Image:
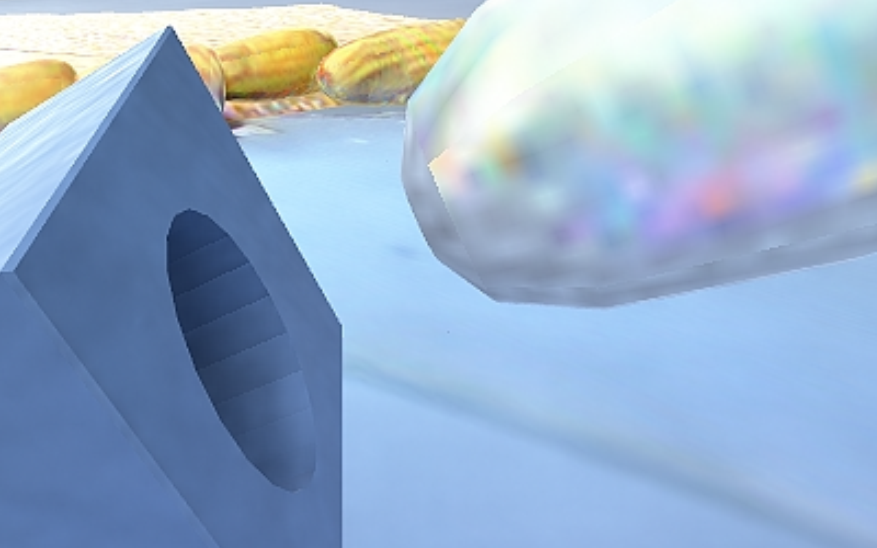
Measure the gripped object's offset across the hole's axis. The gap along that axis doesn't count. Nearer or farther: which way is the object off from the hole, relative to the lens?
Nearer
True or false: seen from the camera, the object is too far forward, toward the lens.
True
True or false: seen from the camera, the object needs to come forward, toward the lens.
False
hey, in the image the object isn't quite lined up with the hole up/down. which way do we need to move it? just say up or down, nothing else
down
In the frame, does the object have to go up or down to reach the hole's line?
It has to go down in the frame.
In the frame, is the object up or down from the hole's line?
It's up from the line in the frame.
